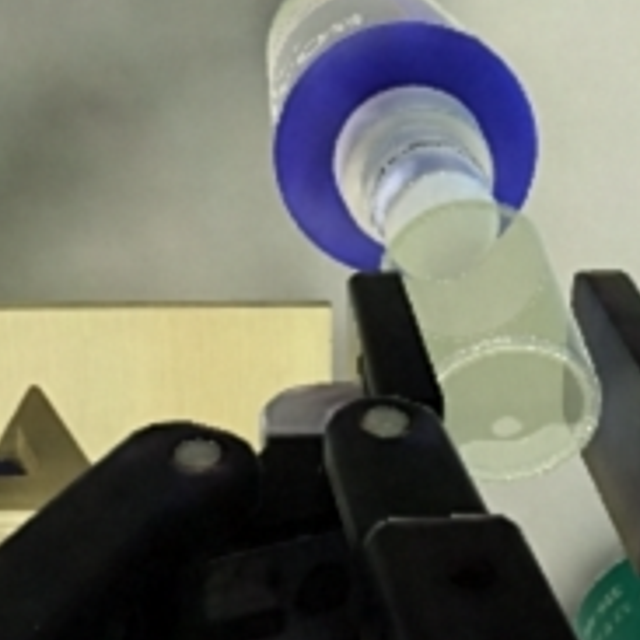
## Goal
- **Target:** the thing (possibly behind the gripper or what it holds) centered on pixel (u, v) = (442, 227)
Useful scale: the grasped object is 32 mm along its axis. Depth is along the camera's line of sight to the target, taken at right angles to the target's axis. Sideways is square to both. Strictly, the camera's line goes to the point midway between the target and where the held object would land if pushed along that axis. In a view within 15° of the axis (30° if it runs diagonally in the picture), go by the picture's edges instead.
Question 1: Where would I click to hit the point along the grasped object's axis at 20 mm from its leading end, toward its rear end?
(490, 356)

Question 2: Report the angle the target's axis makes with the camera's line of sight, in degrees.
19

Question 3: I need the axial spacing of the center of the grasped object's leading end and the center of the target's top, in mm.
15.4

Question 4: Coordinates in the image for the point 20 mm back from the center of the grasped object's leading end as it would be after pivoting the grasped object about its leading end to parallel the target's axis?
(490, 323)

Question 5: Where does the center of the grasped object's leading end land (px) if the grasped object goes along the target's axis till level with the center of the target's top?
(447, 240)

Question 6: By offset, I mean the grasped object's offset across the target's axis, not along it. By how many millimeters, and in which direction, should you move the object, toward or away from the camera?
2.2 mm toward the camera

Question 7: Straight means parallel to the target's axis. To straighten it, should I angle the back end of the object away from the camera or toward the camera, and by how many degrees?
Toward the camera, 12 degrees

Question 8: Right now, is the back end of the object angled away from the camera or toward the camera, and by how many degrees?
Away from the camera, 12 degrees
